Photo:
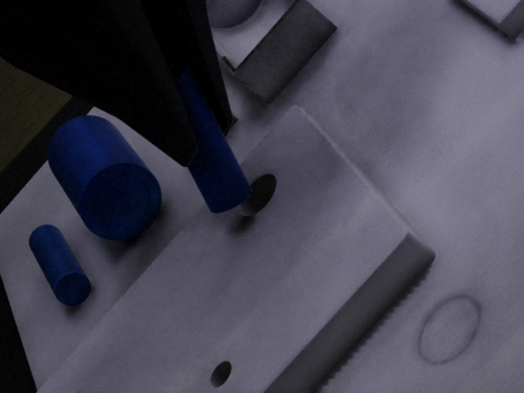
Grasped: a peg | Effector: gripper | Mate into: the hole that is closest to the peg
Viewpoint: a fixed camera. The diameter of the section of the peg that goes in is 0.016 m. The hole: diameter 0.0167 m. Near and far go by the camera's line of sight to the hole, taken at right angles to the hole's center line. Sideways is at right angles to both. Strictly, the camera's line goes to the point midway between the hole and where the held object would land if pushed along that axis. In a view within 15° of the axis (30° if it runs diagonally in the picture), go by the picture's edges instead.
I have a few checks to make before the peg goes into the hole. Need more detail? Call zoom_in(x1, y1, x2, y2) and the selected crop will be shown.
zoom_in(110, 80, 310, 280)
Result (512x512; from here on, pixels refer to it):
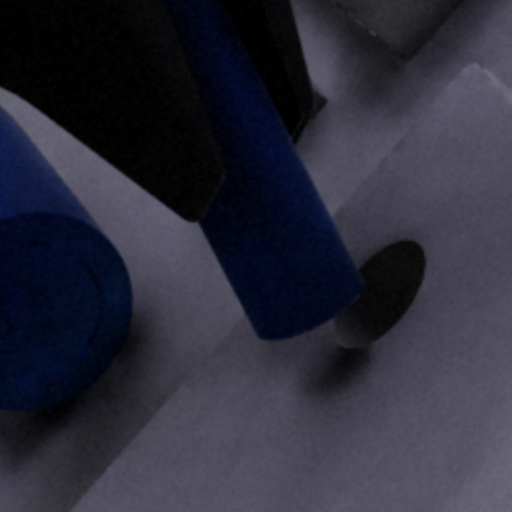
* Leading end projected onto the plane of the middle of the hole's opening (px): [349, 340]
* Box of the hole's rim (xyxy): [333, 240, 423, 346]

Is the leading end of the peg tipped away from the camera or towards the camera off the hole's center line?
Towards

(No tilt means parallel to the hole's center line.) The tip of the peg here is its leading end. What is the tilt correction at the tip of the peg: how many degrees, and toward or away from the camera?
12° away from the camera
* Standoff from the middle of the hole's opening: 7.2 mm
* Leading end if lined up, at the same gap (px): [341, 264]
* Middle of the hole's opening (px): [378, 293]
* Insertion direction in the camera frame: [0.68, 0.53, 0.50]
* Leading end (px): [312, 311]
